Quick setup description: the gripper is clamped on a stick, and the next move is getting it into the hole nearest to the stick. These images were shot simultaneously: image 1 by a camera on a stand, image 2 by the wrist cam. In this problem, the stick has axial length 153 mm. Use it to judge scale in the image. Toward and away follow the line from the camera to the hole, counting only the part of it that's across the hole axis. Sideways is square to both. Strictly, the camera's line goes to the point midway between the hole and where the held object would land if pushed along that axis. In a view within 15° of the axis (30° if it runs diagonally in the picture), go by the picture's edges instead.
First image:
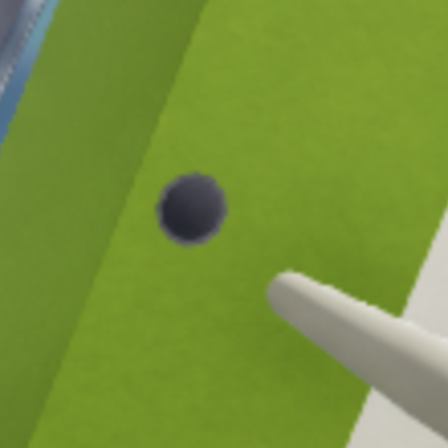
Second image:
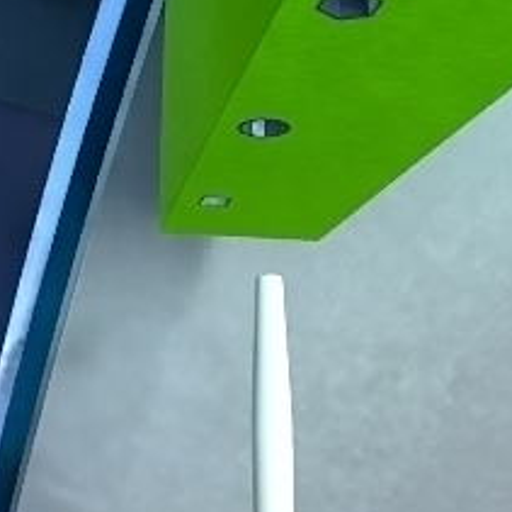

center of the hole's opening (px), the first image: [191, 209]
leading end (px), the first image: [284, 291]
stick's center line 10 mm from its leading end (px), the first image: [358, 335]
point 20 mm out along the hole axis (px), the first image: [302, 253]
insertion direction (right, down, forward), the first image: [-0.17, -0.13, 0.98]
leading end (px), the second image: [268, 273]
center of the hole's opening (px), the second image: [264, 128]
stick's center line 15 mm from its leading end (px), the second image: [271, 397]
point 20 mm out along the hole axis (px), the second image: [264, 288]
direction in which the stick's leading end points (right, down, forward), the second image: [-0.02, -1.00, 0.02]
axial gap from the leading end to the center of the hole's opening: 17.6 mm
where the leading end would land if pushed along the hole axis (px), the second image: [268, 137]
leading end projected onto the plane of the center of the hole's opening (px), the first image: [190, 246]
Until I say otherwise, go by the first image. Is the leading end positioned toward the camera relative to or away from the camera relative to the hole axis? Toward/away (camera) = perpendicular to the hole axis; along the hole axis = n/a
away
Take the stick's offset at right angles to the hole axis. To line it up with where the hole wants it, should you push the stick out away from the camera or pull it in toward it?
Pull in
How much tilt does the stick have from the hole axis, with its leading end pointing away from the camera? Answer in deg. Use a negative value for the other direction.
-2
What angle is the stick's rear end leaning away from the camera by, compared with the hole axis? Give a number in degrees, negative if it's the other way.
2
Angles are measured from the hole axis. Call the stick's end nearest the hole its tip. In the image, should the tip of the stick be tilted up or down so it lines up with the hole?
down
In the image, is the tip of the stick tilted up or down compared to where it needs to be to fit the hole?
up
